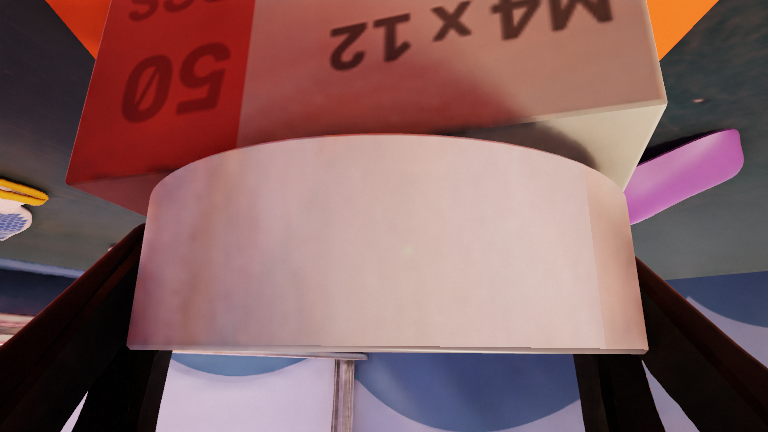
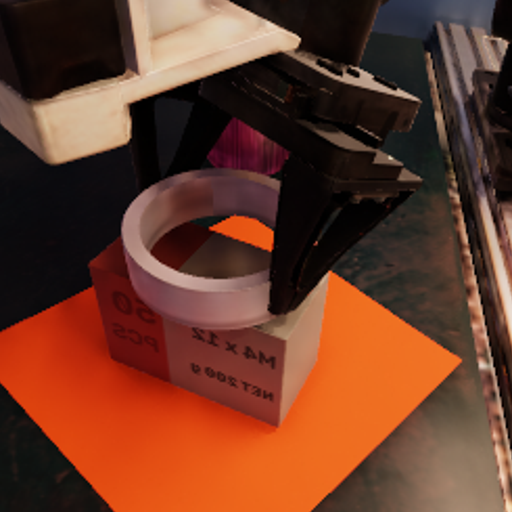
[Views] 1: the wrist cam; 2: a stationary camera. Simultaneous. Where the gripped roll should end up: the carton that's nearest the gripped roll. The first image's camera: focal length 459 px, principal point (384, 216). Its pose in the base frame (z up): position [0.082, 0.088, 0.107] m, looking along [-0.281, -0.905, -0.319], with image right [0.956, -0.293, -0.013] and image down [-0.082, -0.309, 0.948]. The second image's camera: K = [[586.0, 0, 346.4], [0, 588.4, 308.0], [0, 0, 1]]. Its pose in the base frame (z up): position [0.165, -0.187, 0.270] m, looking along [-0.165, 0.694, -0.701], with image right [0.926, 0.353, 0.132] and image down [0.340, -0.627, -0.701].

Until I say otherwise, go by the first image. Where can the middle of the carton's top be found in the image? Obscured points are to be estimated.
(360, 205)
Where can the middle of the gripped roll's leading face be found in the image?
(387, 228)
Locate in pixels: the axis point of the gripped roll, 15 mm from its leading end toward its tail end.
(386, 303)
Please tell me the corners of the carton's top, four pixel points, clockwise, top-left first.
(58, 184), (673, 102), (610, 223), (224, 250)
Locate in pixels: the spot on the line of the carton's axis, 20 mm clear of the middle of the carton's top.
(357, 300)
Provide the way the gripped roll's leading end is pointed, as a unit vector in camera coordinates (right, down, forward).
[0.01, -0.96, 0.28]
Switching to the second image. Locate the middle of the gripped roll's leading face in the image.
(224, 262)
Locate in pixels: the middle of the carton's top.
(212, 267)
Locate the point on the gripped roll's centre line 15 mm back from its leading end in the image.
(223, 238)
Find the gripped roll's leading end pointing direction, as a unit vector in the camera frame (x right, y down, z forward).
[-0.11, 0.68, 0.73]
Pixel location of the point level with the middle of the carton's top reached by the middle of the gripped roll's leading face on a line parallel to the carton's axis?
(224, 271)
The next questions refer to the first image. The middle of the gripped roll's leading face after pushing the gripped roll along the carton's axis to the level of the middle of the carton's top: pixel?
(387, 202)
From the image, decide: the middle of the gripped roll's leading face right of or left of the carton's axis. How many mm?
right, 5.7 mm
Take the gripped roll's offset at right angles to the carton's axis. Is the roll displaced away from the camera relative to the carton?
No
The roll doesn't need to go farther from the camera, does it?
Yes, it does.
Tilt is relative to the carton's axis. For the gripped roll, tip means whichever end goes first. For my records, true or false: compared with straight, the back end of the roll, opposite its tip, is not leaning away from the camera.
False
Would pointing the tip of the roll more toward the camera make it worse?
Yes
